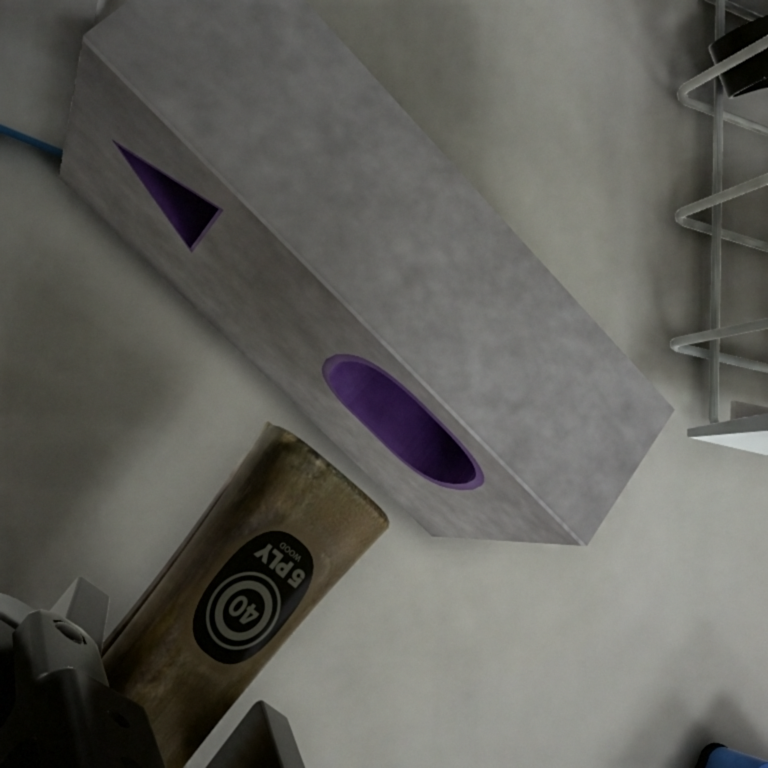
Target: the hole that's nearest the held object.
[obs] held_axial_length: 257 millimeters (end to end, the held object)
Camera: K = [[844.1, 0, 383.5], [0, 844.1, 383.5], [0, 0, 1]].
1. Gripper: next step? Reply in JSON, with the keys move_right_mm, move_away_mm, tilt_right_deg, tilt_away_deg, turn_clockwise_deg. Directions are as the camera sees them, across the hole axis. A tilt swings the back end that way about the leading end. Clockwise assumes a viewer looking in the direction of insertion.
{"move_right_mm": 5.6, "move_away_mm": 5.4, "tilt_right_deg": 0, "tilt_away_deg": -6, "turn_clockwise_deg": 0}
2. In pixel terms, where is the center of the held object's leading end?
(329, 471)
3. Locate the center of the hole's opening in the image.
(400, 425)
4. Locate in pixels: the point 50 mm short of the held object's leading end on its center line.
(163, 671)
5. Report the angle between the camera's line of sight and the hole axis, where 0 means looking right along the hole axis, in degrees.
69°
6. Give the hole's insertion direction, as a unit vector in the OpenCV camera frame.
[0.59, -0.71, 0.38]
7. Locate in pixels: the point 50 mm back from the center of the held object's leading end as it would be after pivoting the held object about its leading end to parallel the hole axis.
(162, 672)
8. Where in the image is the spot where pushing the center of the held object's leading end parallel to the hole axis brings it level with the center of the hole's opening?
(386, 402)
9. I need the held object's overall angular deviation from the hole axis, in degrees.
6°
